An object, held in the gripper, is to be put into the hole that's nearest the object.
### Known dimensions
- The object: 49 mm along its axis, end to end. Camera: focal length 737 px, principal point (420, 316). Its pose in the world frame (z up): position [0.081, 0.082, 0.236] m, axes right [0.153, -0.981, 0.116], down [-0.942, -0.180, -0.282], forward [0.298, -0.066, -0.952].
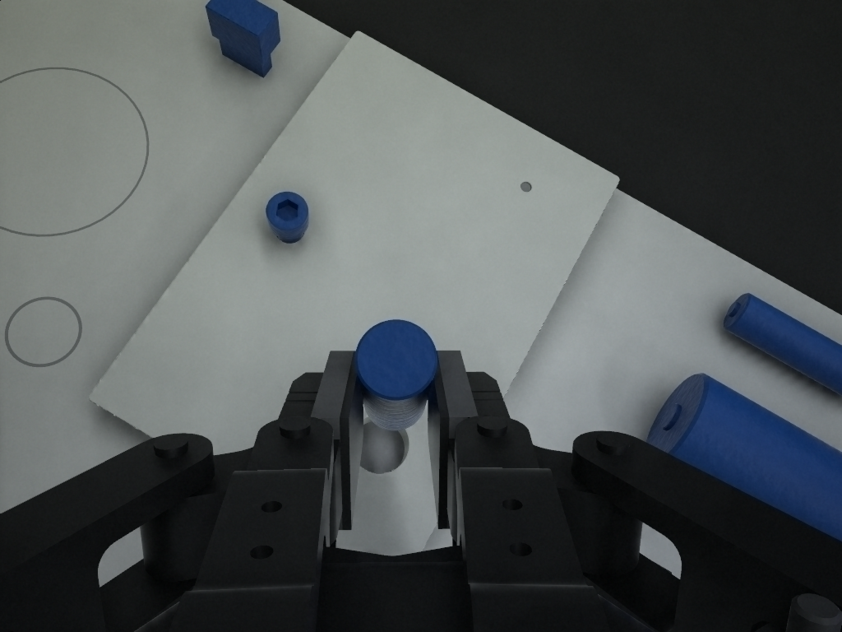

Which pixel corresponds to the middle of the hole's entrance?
(379, 443)
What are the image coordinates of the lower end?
(394, 399)
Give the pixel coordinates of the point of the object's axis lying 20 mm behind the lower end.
(395, 385)
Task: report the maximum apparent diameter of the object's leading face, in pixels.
62 px
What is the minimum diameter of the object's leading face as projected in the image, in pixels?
61 px
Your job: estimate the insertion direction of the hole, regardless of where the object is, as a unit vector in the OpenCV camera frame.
[-0.12, 0.28, 0.95]
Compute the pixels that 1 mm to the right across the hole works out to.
3.4
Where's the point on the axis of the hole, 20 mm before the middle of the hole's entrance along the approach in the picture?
(384, 434)
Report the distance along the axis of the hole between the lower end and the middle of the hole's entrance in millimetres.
Can't tell exactly when looking along the axis: probably 19 to 42 mm. A look from the side would settle it.
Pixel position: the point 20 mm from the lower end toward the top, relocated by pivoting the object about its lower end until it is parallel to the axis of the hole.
(401, 384)
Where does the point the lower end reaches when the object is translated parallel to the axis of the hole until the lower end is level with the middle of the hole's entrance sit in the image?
(386, 417)
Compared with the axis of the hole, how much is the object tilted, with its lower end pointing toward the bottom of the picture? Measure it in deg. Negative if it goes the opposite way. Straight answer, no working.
-1
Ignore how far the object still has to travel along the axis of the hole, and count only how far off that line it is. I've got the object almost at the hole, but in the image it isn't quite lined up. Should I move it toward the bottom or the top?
bottom
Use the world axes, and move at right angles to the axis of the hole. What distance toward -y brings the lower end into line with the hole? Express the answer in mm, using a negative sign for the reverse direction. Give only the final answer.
-0.6
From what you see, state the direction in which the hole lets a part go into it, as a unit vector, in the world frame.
[0.00, 0.00, -1.00]
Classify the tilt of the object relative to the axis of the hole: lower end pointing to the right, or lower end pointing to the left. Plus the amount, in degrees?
Right, 4 deg
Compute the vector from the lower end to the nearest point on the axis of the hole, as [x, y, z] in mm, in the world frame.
[-7.8, 0.6, 0.0]
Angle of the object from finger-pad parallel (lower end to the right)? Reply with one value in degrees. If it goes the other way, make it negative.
-1
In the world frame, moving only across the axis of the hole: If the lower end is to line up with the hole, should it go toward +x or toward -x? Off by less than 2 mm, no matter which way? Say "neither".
-x
